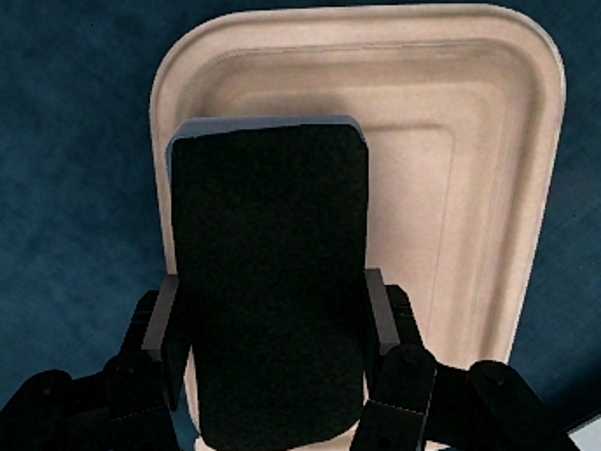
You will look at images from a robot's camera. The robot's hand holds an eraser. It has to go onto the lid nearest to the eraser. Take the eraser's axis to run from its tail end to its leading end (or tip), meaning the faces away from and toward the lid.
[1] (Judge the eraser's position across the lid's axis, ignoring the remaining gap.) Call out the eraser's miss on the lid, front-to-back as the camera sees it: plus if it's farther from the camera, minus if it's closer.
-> -13.9 mm
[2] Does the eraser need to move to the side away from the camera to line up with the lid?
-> Yes
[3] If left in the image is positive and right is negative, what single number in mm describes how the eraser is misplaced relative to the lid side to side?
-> +25.7 mm
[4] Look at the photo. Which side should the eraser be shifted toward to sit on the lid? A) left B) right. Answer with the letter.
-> B
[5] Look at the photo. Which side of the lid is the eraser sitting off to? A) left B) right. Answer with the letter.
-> A
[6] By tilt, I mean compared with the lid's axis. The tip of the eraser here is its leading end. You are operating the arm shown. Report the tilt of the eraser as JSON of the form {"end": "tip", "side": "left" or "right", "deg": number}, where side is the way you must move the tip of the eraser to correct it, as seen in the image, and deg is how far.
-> {"end": "tip", "side": "left", "deg": 3}
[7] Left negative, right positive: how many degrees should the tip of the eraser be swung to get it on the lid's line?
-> -3°
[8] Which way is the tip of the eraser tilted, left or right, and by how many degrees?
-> Right, 3 degrees
